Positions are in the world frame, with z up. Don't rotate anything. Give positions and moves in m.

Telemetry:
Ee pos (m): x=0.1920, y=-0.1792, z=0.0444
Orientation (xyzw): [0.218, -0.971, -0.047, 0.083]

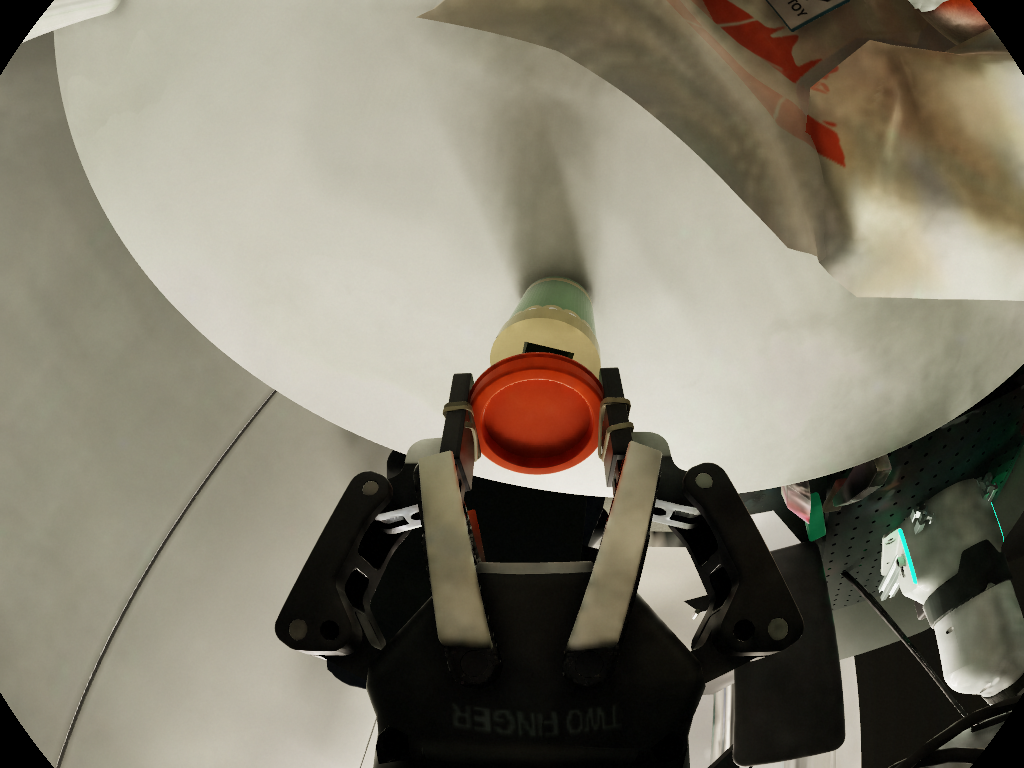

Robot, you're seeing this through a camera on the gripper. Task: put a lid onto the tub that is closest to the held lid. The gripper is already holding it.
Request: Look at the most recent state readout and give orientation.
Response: [0.218, -0.971, -0.047, 0.083]
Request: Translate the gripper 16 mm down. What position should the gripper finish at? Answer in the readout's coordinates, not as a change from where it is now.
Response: x=0.1920, y=-0.1792, z=0.0284
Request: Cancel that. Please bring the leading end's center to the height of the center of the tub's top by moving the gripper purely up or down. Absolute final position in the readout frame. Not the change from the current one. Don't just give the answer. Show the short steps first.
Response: Now at x=0.1920, y=-0.1792, z=0.0444
Move by x=0.0000, y=0.0000, z=-0.0276
x: 0.1920 + 0.0000 = 0.1920
y: -0.1792 + 0.0000 = -0.1792
z: 0.0444 - 0.0276 = 0.0168
Answer: x=0.1920, y=-0.1792, z=0.0168
